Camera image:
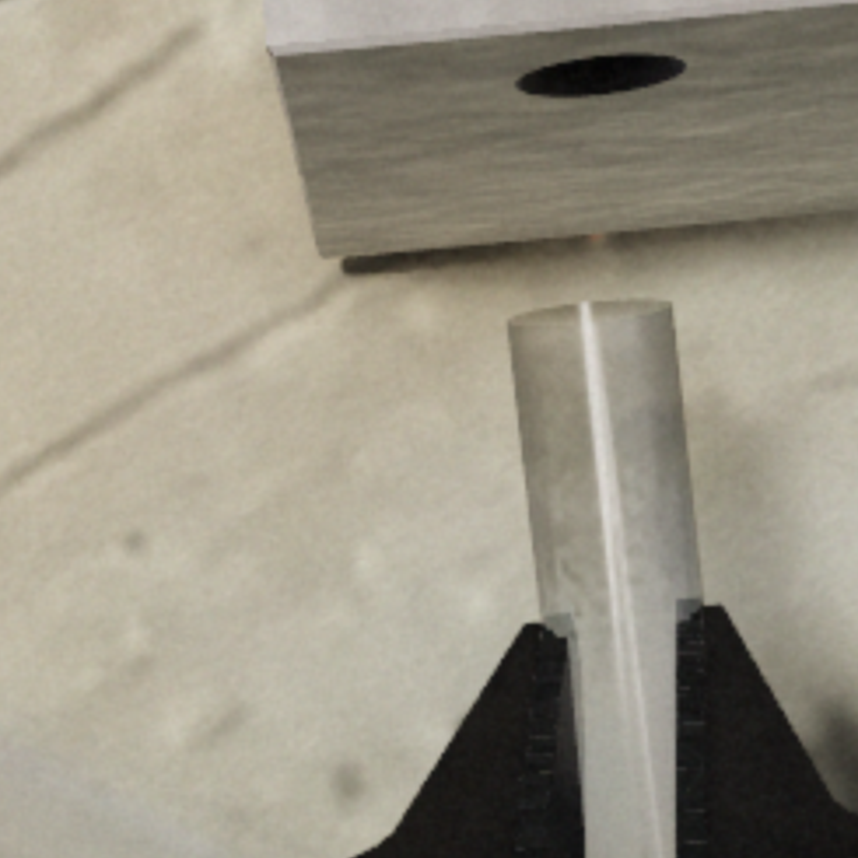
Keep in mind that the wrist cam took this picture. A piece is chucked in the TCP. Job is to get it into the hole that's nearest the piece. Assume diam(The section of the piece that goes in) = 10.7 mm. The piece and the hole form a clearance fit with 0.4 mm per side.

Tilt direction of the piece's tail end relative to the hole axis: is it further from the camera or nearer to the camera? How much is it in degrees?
0°
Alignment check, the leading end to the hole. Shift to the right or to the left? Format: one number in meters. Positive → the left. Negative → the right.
-0.0025
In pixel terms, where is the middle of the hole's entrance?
(600, 76)
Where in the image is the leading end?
(589, 313)
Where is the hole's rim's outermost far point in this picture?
(602, 95)
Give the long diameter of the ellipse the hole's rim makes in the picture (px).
173
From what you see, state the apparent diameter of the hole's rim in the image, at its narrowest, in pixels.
39
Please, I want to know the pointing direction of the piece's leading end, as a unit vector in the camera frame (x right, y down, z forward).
[-0.10, -0.97, 0.20]
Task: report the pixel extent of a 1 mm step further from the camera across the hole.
3.4
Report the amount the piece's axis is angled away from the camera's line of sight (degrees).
83
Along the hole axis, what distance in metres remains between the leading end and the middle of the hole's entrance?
0.0159 m
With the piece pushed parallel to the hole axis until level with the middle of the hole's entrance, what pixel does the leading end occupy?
(562, 74)
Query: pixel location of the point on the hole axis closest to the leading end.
(627, 312)
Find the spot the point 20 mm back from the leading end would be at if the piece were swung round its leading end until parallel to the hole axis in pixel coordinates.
(623, 627)
